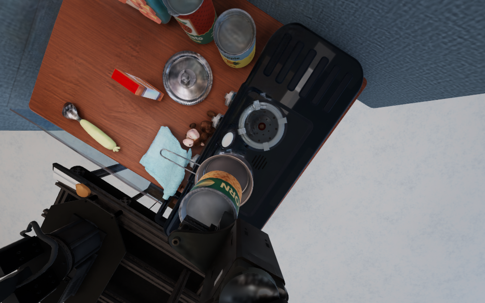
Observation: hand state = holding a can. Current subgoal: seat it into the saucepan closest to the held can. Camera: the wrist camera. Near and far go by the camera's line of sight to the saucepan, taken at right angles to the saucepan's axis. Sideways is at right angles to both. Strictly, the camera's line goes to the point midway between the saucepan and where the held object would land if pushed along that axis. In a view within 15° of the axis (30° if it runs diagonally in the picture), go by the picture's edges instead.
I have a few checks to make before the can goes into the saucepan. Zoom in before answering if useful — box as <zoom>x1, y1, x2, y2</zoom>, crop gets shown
<zoom>160, 120, 270, 230</zoom>
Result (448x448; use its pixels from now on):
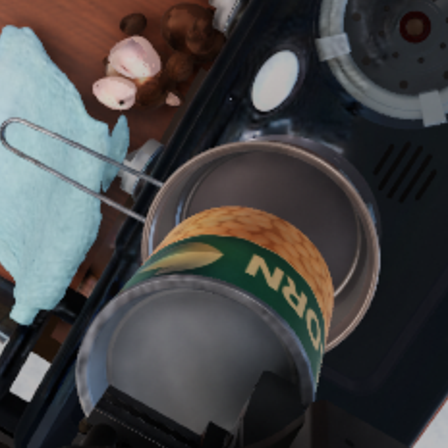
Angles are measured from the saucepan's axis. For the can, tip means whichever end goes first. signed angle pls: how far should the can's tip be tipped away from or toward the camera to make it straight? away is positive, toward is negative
+4.9°
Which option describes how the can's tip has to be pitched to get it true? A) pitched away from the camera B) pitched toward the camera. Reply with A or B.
A
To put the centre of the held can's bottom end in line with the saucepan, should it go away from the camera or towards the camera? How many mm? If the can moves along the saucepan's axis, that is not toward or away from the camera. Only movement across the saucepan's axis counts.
0 mm
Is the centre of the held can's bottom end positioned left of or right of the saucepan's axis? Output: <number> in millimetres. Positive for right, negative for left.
0
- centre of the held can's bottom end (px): [241, 292]
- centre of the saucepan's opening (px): [259, 259]
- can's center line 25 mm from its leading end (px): [222, 330]
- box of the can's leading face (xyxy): [151, 206, 333, 373]
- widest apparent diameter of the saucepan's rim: 223 px
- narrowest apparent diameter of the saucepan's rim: 210 px
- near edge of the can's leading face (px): [279, 216]
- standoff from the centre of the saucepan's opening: 32 mm
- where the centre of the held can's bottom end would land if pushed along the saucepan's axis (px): [258, 259]
